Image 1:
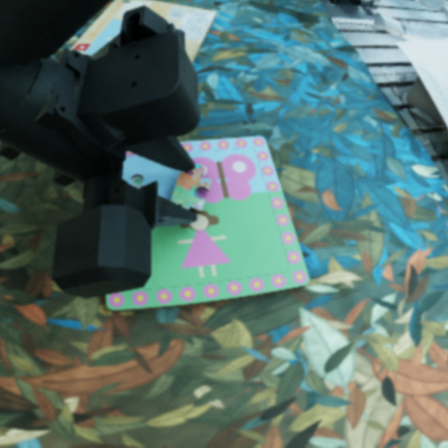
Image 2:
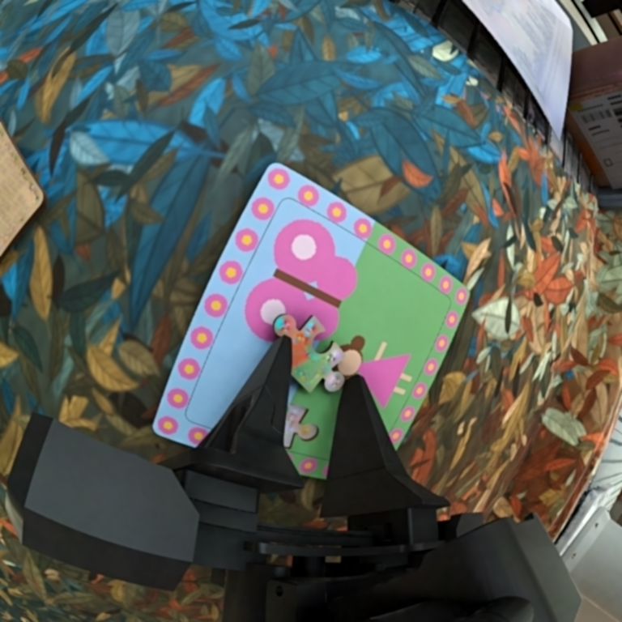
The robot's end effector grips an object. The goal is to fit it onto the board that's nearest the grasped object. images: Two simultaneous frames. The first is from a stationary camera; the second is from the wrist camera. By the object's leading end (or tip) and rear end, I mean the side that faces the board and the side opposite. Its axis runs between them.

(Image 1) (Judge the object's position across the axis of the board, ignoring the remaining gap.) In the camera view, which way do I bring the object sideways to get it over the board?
To the right
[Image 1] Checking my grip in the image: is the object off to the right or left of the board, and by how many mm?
Left, 6 mm
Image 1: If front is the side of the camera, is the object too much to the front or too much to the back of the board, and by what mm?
Too much to the back, 15 mm.
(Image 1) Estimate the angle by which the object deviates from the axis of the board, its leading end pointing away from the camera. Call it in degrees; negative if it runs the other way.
6
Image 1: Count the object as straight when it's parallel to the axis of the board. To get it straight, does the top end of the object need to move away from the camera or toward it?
Away
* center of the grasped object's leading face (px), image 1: (190, 192)
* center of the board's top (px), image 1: (197, 211)
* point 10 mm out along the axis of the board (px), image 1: (198, 205)
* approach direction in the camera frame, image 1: [-0.08, 0.68, 0.73]
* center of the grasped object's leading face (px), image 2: (309, 354)
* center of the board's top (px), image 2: (335, 356)
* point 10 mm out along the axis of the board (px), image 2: (343, 362)
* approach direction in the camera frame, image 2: [-0.32, -0.15, 0.94]
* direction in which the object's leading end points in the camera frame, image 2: [-0.40, -0.21, 0.89]
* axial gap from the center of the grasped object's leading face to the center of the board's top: 4 mm
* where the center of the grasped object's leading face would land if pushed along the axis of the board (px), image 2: (307, 352)
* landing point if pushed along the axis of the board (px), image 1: (190, 195)
